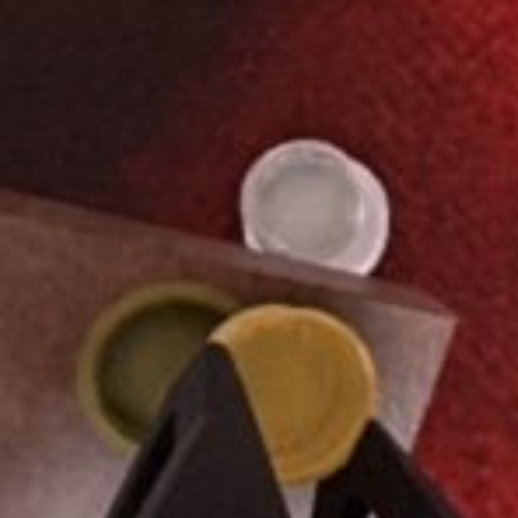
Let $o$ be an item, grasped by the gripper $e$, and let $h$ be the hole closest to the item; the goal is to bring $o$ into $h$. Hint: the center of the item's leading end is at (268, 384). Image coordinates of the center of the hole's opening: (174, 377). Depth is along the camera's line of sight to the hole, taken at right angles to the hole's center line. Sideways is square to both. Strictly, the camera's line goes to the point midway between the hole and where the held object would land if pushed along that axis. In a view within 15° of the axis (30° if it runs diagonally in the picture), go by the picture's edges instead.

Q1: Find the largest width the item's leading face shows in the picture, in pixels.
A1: 160 px

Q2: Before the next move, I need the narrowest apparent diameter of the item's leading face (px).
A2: 148 px

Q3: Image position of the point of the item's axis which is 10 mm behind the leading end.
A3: (286, 396)

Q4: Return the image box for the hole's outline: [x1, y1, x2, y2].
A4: [92, 298, 255, 452]

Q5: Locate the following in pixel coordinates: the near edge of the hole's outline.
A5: (144, 304)

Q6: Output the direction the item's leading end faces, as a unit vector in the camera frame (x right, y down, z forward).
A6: [-0.25, -0.19, 0.95]

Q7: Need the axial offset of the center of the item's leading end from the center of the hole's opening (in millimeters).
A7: 12.9 mm

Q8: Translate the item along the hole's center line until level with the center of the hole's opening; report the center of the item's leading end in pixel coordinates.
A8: (256, 361)

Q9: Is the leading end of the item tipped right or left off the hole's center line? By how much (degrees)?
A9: Left, 10°

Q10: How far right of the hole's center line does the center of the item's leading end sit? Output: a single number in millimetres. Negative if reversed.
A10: 16.1

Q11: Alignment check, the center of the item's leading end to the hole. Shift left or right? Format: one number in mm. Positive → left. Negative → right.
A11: 16.1
